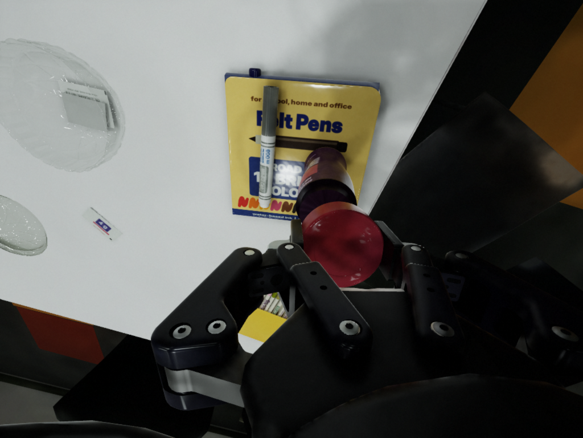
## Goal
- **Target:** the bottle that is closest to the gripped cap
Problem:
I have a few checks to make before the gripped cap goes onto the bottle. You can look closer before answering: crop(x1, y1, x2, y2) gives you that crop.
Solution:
crop(270, 140, 400, 270)
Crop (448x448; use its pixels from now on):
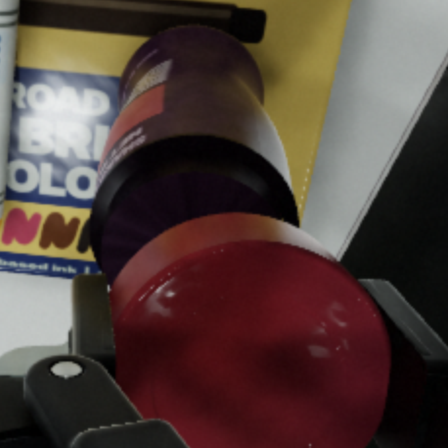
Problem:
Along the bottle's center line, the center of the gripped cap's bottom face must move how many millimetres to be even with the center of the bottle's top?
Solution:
34.9 mm
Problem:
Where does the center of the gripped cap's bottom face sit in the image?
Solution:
(228, 339)
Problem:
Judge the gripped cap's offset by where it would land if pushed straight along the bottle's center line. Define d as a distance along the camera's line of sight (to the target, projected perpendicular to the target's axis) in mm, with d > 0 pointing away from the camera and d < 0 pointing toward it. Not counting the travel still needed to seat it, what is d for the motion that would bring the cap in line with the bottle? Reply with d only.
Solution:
1.7
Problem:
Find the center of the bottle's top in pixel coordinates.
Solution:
(192, 256)
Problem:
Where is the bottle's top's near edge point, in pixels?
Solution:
(188, 171)
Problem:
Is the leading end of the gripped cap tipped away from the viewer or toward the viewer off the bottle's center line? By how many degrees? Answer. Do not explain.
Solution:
away, 13.7°
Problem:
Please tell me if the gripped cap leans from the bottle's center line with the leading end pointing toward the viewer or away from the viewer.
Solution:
away
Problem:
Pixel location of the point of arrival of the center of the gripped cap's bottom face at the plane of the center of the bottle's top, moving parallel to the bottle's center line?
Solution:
(221, 249)
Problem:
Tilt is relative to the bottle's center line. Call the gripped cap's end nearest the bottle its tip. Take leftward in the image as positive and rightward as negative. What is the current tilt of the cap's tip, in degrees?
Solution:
7.1°
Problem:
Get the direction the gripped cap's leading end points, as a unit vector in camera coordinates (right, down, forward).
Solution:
[0.01, -0.29, 0.96]
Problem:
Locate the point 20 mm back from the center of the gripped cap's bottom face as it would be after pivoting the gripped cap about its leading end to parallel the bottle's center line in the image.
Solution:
(233, 408)
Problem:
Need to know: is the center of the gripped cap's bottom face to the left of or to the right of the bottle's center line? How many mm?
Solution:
right, 6.4 mm
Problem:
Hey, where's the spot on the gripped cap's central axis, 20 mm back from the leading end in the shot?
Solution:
(247, 383)
